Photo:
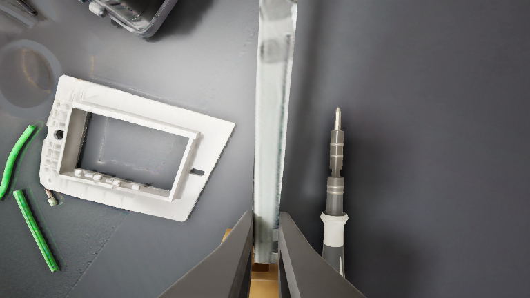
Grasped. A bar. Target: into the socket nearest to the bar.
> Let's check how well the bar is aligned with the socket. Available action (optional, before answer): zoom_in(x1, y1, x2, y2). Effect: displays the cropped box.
zoom_in(210, 168, 340, 298)
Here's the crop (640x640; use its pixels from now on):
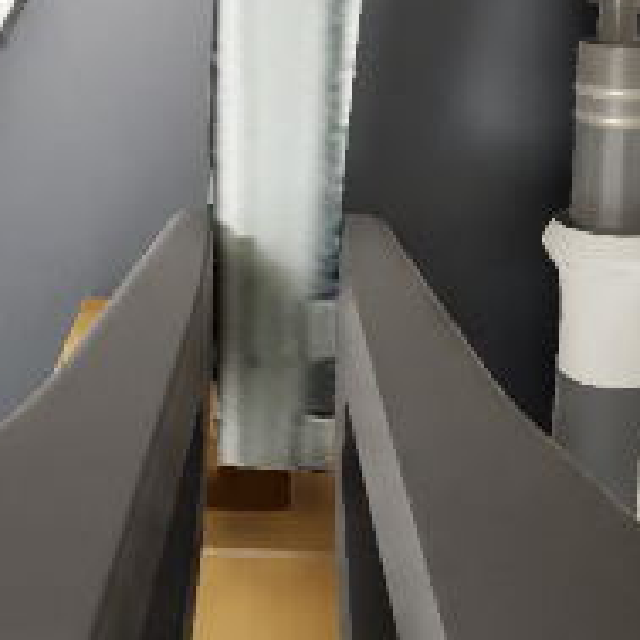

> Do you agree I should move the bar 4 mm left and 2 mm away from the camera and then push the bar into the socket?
No. Swing the bar's tail end 19° away from the camera, pivoting on its leading end. Then make that move, and push it straight in.

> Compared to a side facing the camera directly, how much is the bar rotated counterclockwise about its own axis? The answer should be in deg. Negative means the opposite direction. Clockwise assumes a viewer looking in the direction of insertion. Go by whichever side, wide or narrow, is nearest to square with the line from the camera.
-1
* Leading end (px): (275, 426)
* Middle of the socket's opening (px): (225, 472)
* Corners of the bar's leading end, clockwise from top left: (224, 376), (332, 383), (331, 480), (213, 473)
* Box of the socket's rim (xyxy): [150, 435, 292, 512]
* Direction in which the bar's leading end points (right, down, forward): [-0.03, 0.92, 0.39]
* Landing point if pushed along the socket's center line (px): (273, 486)
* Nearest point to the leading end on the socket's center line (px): (227, 413)
